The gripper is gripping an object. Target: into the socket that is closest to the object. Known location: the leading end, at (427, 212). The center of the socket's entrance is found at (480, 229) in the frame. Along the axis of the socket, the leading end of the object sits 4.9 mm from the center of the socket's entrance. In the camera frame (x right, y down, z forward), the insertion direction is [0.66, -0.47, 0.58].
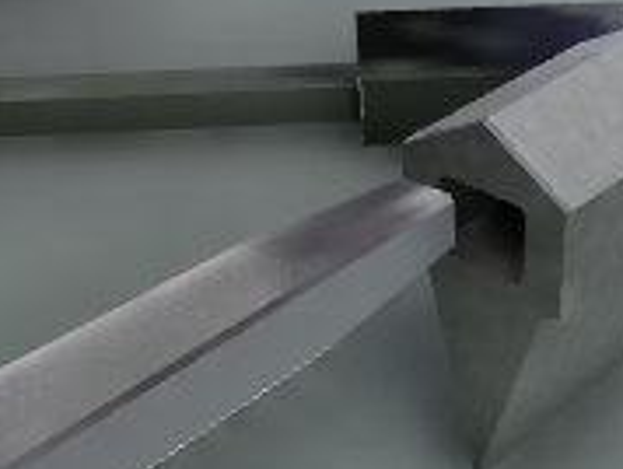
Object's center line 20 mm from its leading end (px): (240, 322)
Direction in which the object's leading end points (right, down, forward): [0.67, -0.47, 0.58]
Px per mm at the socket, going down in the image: 12.2
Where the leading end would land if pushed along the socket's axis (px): (466, 188)
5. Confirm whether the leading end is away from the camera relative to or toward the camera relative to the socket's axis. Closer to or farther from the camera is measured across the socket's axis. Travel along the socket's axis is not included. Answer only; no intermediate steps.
Toward
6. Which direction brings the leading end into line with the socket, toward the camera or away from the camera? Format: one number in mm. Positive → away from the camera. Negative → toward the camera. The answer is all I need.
1.2
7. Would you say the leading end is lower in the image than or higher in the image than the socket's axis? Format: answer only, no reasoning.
Higher
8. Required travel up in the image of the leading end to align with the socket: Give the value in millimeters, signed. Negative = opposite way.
-3.4
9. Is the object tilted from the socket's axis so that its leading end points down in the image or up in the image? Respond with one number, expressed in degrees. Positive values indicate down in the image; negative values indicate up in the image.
0
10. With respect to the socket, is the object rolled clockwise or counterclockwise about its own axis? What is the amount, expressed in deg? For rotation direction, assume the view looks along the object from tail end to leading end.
Counterclockwise, 4°
